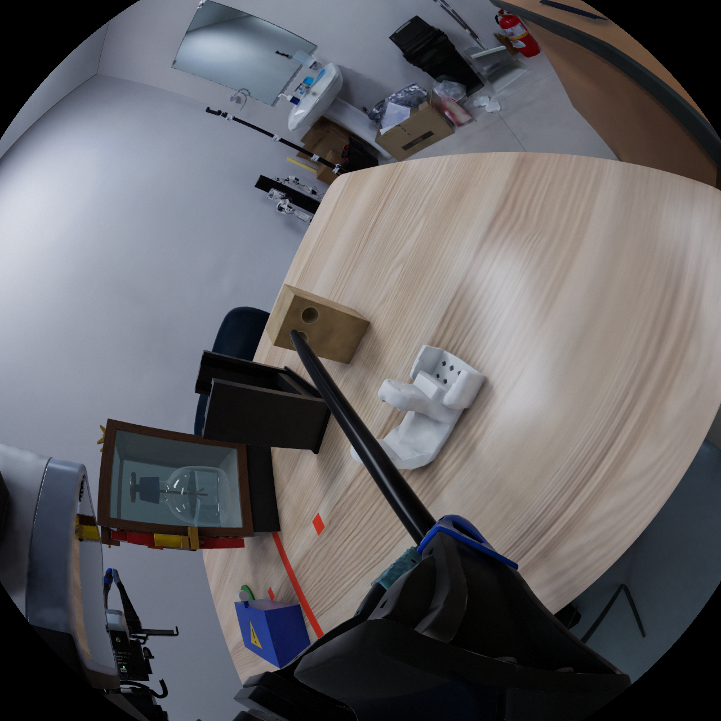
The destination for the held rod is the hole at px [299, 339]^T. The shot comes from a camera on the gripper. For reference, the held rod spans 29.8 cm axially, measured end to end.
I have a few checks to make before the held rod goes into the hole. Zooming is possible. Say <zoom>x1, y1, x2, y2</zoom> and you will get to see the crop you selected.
<zoom>230, 280, 330, 380</zoom>
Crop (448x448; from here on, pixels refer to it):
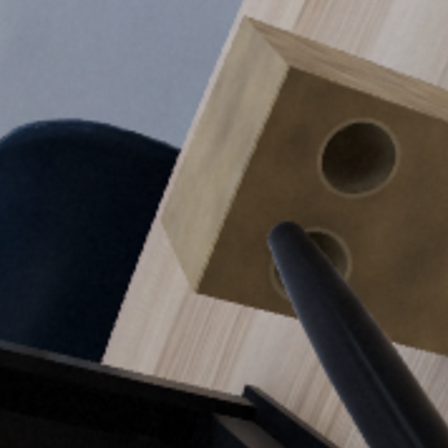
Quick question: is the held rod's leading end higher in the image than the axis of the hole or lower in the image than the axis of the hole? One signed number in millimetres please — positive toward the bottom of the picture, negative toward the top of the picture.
-16.6
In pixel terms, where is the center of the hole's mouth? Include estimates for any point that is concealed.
[311, 266]
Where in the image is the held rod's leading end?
[284, 235]
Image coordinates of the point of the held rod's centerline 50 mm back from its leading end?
[362, 360]
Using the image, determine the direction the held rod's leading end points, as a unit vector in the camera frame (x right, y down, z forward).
[-0.43, -0.48, 0.76]
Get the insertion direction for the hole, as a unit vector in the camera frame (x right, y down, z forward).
[-0.45, -0.48, 0.75]
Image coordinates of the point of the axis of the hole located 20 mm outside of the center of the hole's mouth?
[339, 310]
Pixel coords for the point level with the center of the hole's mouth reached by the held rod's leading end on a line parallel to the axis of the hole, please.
[264, 203]
